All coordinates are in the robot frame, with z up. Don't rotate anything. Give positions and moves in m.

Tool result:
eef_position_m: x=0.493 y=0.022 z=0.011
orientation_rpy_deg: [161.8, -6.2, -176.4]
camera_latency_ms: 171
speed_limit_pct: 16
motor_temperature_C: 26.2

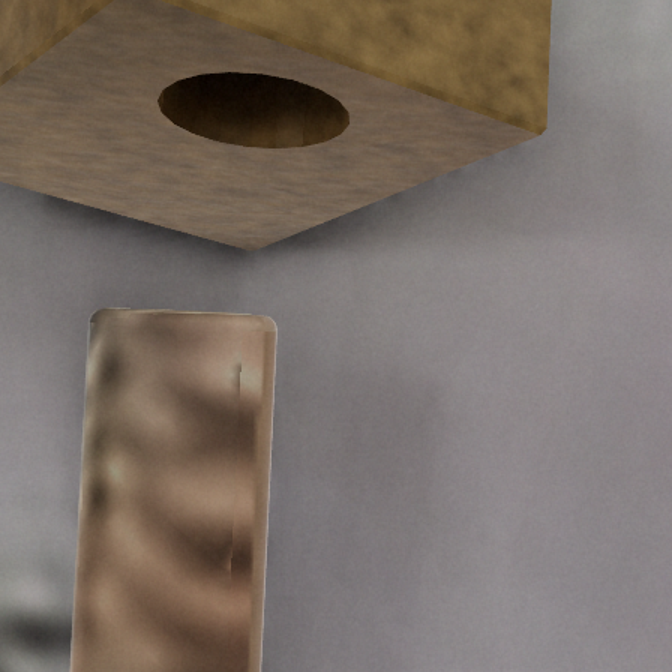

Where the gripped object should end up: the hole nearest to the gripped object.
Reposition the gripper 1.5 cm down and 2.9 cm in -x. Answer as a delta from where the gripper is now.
x=-0.029 y=0.000 z=-0.015
